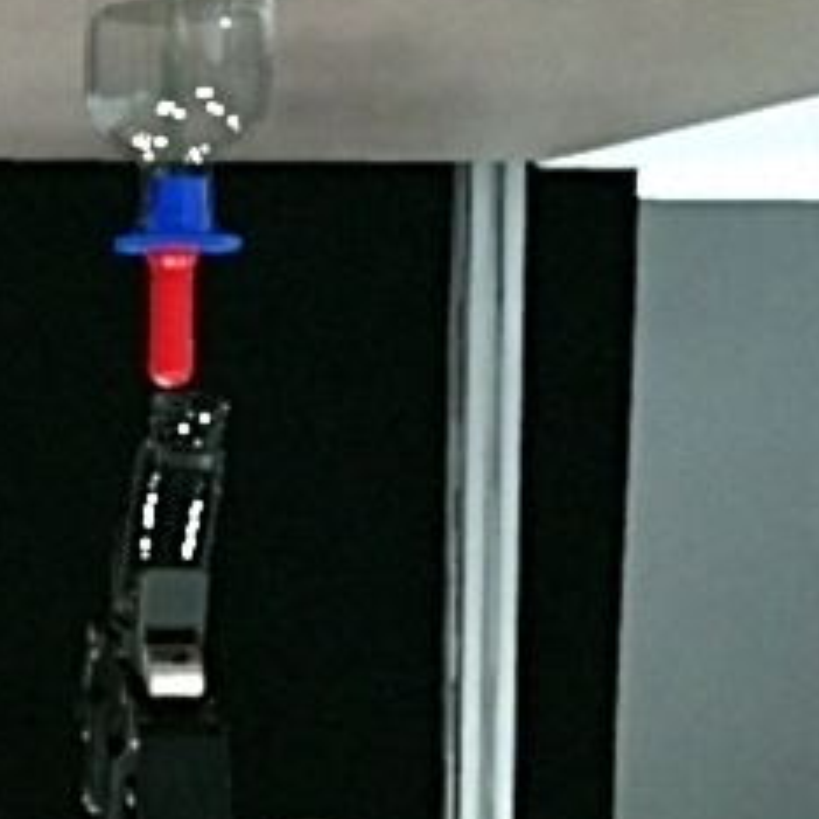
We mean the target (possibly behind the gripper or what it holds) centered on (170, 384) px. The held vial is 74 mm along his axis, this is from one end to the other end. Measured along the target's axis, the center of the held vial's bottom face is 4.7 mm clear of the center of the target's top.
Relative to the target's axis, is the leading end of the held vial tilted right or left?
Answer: Right
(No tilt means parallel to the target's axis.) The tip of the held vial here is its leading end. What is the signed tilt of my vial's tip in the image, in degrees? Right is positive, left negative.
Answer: 8°
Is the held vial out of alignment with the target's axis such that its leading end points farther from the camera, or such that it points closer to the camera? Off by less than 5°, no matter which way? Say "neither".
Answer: Closer
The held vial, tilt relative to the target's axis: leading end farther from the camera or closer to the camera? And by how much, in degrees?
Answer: 14° closer
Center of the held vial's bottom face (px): (189,400)
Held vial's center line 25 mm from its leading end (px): (178,474)
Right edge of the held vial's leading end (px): (227,405)
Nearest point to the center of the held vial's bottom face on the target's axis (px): (170,399)
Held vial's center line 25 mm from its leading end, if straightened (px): (189,479)
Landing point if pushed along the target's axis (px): (190,385)
